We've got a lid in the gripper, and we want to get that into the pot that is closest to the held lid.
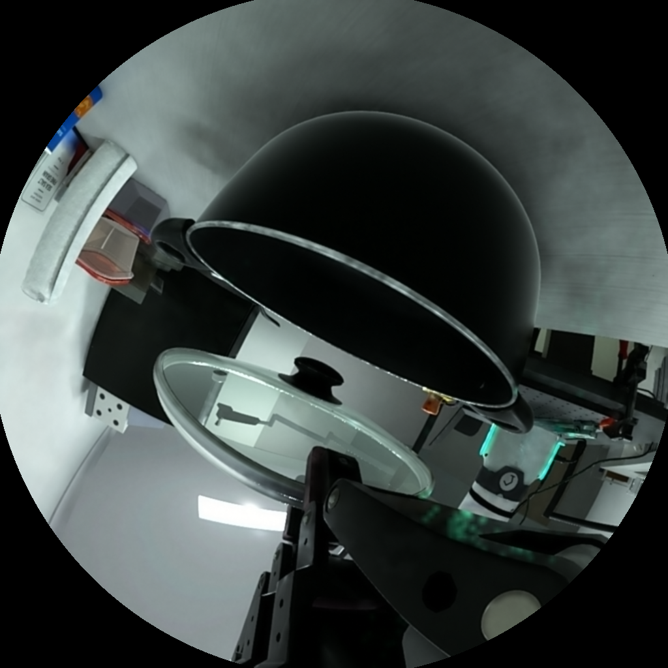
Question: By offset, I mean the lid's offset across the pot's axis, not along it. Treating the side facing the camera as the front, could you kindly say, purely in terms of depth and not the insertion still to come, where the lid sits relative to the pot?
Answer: Behind it

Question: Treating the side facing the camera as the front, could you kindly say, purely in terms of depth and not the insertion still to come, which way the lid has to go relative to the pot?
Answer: Toward the front

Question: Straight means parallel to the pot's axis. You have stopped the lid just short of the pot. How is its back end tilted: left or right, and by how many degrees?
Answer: Right, 2.2°

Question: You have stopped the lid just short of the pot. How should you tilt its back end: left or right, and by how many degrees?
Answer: Left, 2.2°

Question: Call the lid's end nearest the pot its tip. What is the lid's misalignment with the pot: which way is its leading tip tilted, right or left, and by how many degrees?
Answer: Left, 2.2 degrees

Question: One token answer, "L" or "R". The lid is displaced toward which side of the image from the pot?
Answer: L
